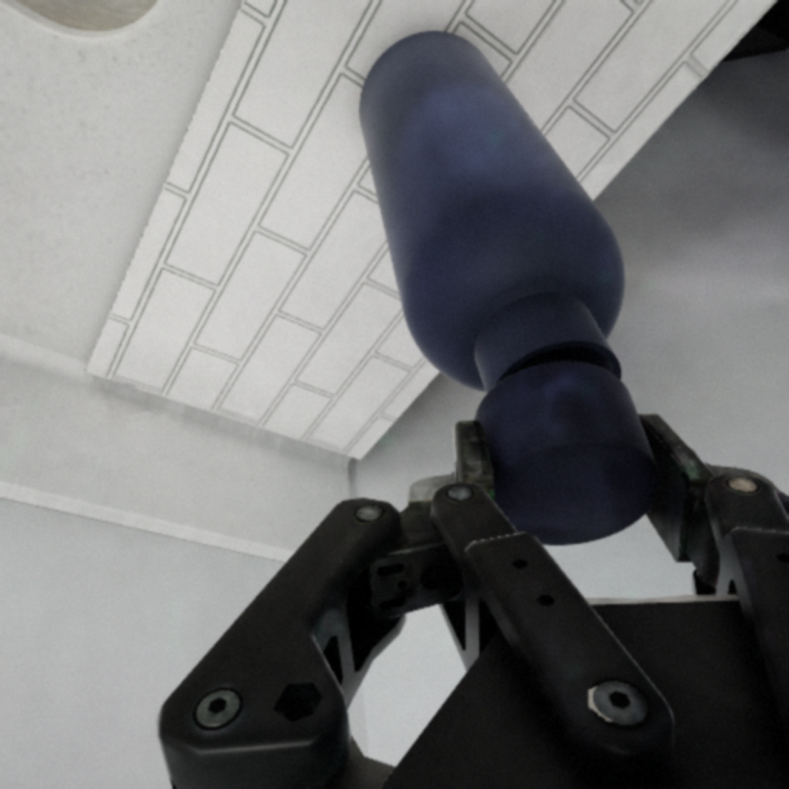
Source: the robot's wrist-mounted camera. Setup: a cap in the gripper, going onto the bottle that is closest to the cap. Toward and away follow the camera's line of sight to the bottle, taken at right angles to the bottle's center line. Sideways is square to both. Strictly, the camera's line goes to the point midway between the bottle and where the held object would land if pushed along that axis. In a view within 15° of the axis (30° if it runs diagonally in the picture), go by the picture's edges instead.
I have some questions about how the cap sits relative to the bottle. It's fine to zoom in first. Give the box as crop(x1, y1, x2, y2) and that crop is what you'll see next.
crop(400, 280, 680, 560)
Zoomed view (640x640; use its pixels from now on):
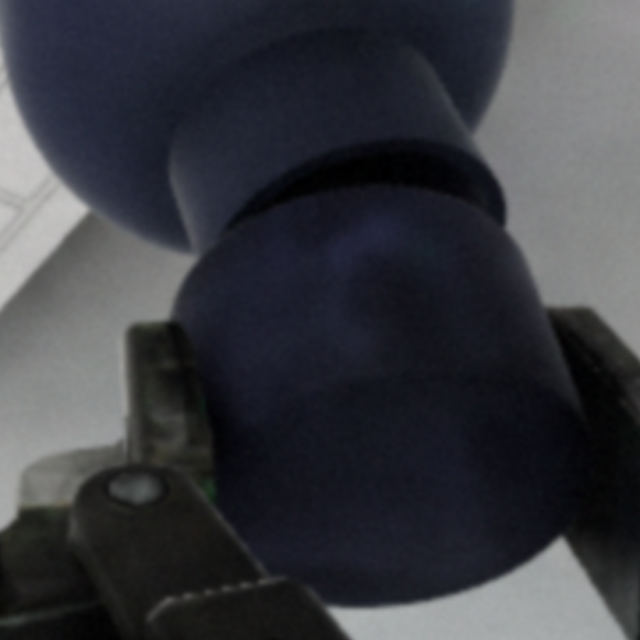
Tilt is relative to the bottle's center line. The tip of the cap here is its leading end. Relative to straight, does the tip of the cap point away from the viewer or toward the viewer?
away
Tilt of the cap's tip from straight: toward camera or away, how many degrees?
Away, 4.4°
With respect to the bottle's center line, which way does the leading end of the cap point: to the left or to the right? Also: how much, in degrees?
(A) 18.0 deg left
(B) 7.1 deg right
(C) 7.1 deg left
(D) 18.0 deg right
B
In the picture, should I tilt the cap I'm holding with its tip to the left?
Yes
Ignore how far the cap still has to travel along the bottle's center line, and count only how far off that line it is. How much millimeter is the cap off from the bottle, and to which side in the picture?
3.9 mm to the left
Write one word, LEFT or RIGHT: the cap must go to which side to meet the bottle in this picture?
RIGHT
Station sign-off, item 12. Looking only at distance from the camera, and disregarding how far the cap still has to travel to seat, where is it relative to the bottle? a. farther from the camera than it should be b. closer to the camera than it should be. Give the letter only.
a
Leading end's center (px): [346, 315]
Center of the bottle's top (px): [356, 256]
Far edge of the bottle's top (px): [392, 342]
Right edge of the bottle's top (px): [505, 194]
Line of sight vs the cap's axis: 47.5 deg
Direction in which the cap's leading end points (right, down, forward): [0.02, -0.69, 0.72]
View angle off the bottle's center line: 49.4 deg
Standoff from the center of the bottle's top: 5.7 mm
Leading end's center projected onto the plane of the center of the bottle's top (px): [331, 281]
